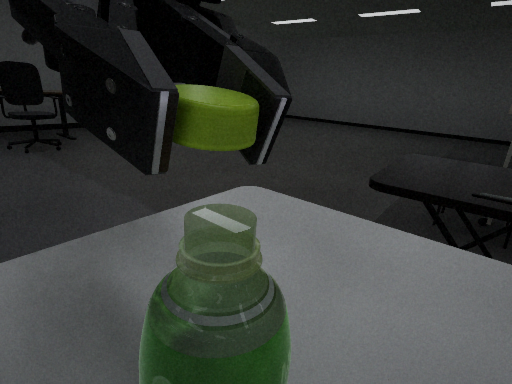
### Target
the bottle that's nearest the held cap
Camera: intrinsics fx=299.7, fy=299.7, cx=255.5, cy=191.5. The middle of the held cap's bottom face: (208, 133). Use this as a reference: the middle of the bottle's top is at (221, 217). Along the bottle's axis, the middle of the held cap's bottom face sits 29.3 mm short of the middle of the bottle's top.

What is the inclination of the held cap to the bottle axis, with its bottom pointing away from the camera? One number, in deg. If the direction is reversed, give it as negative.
9
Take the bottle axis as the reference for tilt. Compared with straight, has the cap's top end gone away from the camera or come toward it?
Toward
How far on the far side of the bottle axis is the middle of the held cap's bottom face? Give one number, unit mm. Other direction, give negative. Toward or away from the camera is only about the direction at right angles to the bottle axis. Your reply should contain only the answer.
-0.3
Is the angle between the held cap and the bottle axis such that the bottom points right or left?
Left
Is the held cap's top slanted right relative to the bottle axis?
Yes
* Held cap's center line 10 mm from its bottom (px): (211, 101)
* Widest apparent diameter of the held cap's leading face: 97 px
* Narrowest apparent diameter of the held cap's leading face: 30 px
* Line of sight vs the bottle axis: 65°
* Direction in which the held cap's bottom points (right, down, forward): [-0.15, 0.87, 0.46]
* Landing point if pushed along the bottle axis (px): (207, 217)
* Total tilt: 10°
